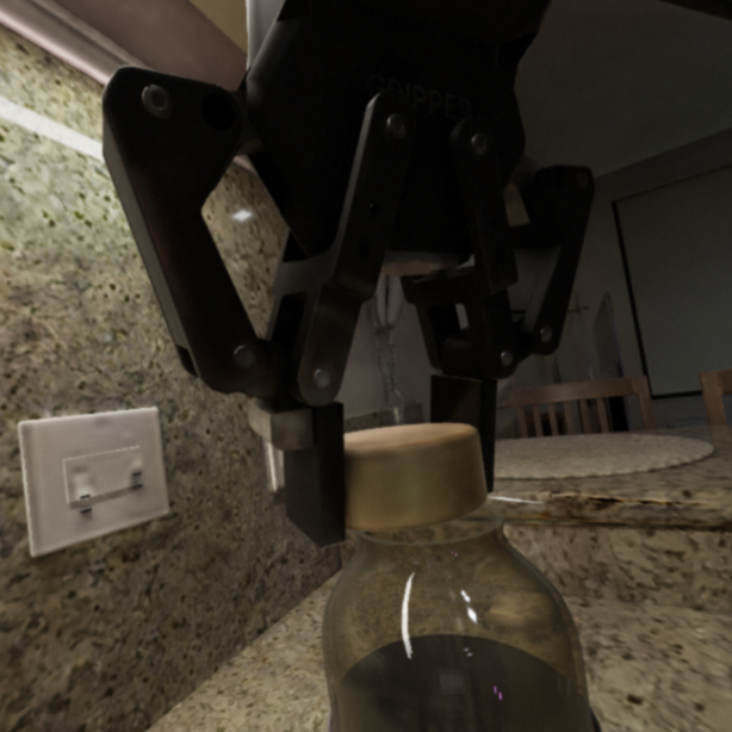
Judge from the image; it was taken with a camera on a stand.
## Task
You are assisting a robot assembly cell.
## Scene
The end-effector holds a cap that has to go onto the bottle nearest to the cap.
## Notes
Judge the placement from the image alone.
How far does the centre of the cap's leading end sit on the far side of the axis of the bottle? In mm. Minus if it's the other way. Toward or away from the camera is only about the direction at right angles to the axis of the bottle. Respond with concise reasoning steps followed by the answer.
Bottom at (398, 504), bottle at (425, 519)
Gap along the axis ≈ 3.3 mm
Pushed straight on, it lands at (400, 515)
Its miss has a component of 5.3 px away from the camera
Scale that way ≈ 1.0 px/mm
Offset = 5.3 / 1.0 = 5.3 mm
=> 5.3

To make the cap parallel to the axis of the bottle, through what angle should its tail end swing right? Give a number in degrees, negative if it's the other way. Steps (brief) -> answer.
Bottom at (398, 504)
20 mm back along its center line: (389, 438)
If it were straight, that would be at (388, 438)
The difference has a component of 0.6 px right
At about 3.37 px/mm, that's 0.6 / 3.37 = 0.2 mm
Its tail end leans asin(0.2 / 20) = 1° that way, so its bottom points left
=> -1

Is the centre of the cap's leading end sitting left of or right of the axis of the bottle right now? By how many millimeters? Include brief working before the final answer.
Bottom at (398, 504), bottle at (425, 519)
Gap along the axis ≈ 3.3 mm
Pushed straight on, it lands at (400, 515)
Its miss has a component of 23.9 px left
Scale that way ≈ 3.51 px/mm
Offset = 23.9 / 3.51 = 6.8 mm
=> left, 6.8 mm

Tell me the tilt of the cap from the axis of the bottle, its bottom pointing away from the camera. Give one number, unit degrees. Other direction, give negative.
1

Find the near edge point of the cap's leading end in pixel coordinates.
(400, 533)

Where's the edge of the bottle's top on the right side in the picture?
(502, 512)

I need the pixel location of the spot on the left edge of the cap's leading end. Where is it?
(317, 510)

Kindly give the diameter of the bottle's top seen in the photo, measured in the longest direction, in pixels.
151 px

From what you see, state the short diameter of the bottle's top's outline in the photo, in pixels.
44 px

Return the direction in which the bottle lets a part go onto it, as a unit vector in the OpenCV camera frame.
[0.14, 0.99, -0.05]

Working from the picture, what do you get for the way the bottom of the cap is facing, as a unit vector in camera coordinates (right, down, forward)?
[0.13, 0.99, -0.03]
